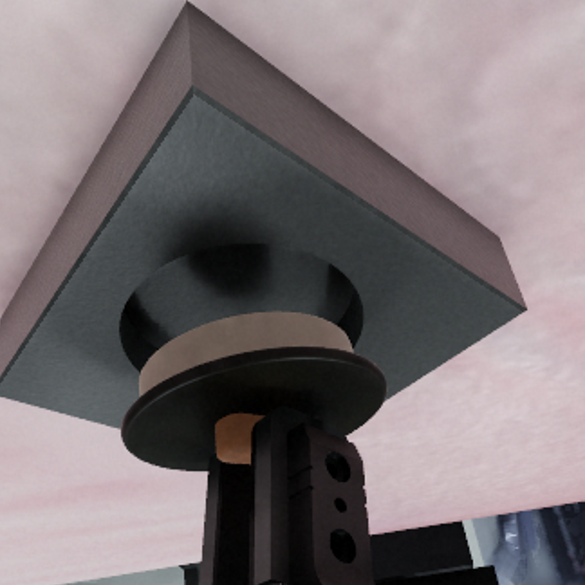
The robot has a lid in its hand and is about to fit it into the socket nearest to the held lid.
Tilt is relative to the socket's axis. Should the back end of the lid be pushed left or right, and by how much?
Left, 6°
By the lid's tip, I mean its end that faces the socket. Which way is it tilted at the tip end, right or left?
left
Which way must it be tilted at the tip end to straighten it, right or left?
right
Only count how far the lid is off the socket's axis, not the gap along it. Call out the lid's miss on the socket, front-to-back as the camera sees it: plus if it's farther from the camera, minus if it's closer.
-7 mm
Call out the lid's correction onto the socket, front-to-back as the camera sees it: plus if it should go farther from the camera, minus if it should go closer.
+7 mm
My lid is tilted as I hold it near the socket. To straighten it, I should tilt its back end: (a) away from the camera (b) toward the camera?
b
